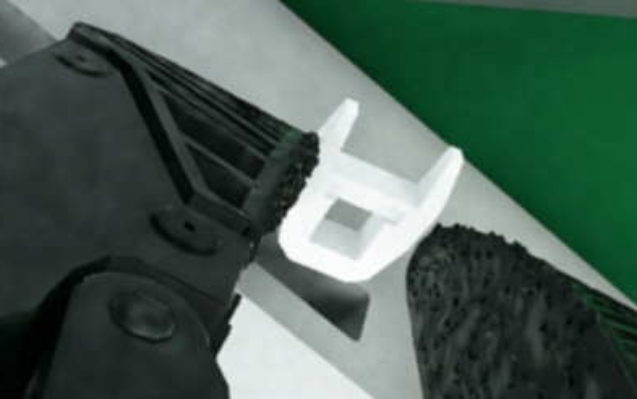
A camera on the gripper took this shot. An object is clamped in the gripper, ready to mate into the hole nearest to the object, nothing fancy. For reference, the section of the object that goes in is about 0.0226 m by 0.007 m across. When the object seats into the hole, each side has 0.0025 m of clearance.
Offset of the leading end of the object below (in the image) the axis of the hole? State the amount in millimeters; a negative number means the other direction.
0
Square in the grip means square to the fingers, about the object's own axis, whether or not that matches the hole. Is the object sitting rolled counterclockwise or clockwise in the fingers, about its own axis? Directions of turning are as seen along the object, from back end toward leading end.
Counterclockwise
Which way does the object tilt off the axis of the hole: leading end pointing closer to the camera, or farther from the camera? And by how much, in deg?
Farther, 3°
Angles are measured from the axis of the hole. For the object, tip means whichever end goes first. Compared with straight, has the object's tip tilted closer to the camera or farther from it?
Farther from the camera.
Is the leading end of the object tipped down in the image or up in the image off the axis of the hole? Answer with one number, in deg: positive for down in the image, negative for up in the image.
11
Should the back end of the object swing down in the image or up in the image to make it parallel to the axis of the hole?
Down
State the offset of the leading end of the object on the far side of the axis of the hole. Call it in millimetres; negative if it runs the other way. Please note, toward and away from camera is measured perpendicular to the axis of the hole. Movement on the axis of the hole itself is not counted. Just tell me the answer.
0
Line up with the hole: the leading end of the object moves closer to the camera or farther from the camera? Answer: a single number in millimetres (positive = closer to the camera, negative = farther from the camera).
0
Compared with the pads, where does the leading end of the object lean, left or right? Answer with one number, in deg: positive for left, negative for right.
2
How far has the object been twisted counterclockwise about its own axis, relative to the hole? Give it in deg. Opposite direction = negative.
11
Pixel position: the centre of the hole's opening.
x=305, y=271
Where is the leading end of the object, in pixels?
x=318, y=257
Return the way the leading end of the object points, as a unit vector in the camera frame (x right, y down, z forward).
[-0.47, 0.77, 0.43]
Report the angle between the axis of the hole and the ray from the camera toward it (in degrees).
50°
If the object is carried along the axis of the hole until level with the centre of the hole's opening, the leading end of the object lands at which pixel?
x=303, y=270
